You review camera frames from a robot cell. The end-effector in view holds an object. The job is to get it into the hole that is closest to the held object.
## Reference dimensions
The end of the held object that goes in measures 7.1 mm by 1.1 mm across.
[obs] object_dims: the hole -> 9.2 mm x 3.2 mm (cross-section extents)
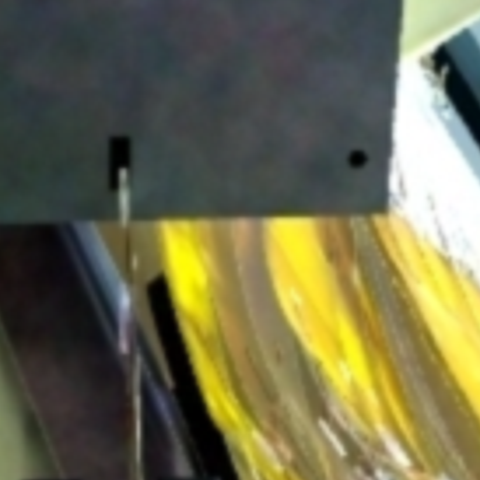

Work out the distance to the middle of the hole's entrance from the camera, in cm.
23.8 cm

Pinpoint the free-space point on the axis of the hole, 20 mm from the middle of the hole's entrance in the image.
(122, 233)

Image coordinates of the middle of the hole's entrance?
(120, 163)

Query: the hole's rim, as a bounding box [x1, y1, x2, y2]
[110, 138, 130, 188]

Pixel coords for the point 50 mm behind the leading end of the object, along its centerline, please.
(129, 373)

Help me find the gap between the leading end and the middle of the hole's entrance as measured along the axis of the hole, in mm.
1 mm

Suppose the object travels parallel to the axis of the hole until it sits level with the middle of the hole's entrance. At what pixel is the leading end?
(123, 184)

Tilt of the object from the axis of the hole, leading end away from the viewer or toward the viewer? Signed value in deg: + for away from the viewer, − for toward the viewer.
3

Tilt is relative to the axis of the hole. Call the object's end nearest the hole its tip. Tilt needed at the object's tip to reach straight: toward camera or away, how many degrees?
Toward, 3°

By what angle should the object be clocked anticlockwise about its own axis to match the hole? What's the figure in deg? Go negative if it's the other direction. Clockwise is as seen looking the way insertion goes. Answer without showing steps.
0

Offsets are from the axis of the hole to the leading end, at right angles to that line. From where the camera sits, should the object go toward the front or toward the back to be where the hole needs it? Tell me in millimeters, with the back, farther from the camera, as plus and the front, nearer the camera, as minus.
-4 mm

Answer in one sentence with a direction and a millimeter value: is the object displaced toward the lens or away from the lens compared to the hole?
It is displaced 4 mm away from the lens.

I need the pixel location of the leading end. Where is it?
(123, 187)

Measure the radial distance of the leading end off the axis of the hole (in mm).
4 mm
